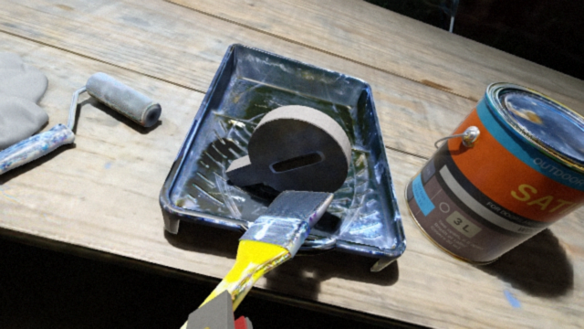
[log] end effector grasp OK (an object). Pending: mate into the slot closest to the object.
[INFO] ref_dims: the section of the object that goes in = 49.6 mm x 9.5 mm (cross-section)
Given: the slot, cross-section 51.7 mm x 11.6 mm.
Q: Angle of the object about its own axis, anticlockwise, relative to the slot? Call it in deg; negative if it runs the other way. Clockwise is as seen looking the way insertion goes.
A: -9

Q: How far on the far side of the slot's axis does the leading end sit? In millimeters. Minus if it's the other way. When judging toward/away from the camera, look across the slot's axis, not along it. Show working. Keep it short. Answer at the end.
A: Leading end at (308, 193), slot at (295, 162)
Gap along the axis ≈ 27.1 mm
Pushed straight in, it lands at (315, 172)
Its miss has a component of 1.4 px further from the camera
Scale that way ≈ 0.8 px/mm
Offset = 1.4 / 0.8 = 1.7 mm
=> 1.7

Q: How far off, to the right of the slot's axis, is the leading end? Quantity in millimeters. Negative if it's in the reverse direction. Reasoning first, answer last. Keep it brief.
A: Leading end at (308, 193), slot at (295, 162)
Gap along the axis ≈ 27.1 mm
Pushed straight in, it lands at (315, 172)
Its miss has a component of 21.9 px to the right
Scale that way ≈ 1.1 px/mm
Offset = 21.9 / 1.1 = 19.9 mm
=> 19.9

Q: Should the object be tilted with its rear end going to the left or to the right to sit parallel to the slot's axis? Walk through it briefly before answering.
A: Leading end at (308, 193)
50 mm back along its center line: (277, 232)
If it were straight, that would be at (290, 241)
The difference has a component of 16.1 px to the left
At about 1.38 px/mm, that's 16.1 / 1.38 = 11.7 mm
Its rear end leans asin(11.7 / 50) = 14° that way, so its leading end points to the right
=> Right

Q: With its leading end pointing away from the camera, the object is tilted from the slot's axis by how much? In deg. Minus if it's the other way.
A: 3

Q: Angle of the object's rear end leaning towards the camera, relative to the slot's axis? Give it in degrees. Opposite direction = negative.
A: 3

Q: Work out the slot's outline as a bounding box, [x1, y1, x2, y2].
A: [272, 152, 321, 171]

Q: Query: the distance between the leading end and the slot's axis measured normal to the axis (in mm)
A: 20.0
